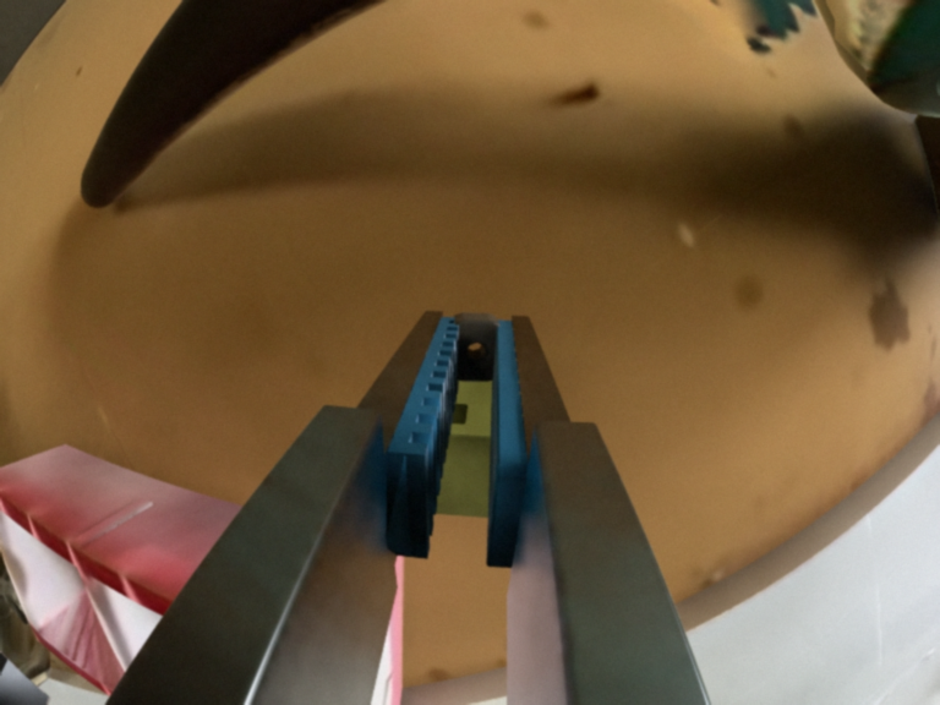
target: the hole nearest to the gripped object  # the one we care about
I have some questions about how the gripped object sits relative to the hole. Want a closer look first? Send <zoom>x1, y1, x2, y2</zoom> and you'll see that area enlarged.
<zoom>340, 230, 590, 480</zoom>
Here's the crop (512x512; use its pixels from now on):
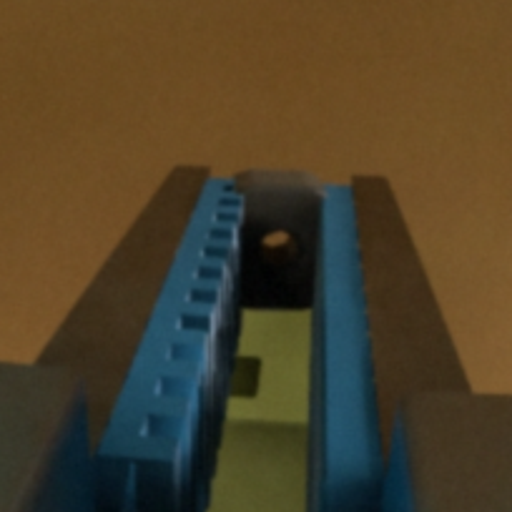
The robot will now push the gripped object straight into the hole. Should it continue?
No. Swing the gripped object's rear end 9 degrees to the near side, pivoting on its leading end. Turn it 8 degrees clockwise, as seen from its rear end. Shift the gripped object 6 mm left and 6 mm to the far side. Then guide it straight in.
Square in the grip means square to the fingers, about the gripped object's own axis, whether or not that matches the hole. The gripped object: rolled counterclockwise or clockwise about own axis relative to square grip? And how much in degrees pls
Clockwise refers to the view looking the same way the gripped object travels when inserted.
8 degrees counterclockwise
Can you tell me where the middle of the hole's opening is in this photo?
[213, 374]
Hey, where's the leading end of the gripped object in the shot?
[273, 298]
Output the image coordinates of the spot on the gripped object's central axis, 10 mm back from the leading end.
[278, 202]
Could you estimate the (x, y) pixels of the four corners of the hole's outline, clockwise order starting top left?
[174, 351], [262, 357], [256, 398], [162, 391]
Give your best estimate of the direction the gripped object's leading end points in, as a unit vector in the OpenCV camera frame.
[-0.04, 0.94, 0.33]
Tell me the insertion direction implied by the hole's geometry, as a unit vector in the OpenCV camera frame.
[-0.03, 0.88, 0.47]
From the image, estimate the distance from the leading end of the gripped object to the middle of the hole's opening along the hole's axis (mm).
14
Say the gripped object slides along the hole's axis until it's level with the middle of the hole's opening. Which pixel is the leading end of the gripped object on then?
[269, 408]
